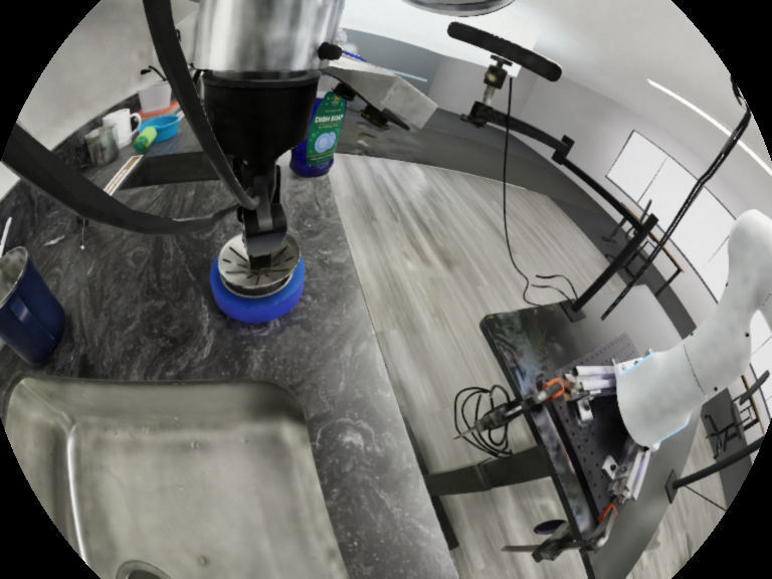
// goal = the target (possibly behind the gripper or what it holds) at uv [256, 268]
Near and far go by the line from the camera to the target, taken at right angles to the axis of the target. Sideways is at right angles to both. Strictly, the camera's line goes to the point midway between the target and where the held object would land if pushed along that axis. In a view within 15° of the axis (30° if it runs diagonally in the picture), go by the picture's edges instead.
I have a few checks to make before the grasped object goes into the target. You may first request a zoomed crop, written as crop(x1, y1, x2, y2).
crop(190, 200, 340, 350)
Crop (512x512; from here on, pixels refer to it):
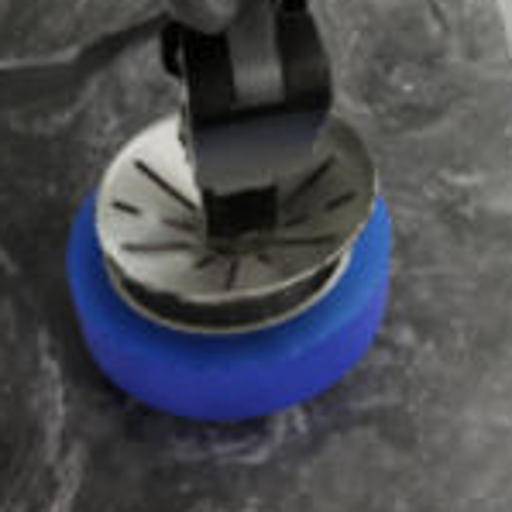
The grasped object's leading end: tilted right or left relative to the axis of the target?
right
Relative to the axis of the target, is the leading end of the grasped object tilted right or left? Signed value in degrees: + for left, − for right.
-3.8
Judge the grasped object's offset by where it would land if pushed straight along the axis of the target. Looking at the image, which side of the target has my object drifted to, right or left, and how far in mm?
Right, 4.4 mm
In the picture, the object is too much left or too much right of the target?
Too much right
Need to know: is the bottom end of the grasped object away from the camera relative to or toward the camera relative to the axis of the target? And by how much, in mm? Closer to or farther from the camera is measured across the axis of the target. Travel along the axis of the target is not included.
toward, 7.1 mm
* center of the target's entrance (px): [227, 232]
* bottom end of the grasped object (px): [241, 227]
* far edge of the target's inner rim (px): [222, 152]
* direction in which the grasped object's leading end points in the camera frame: [-0.21, 0.63, 0.75]
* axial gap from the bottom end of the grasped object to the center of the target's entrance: 8.9 mm
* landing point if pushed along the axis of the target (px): [242, 247]
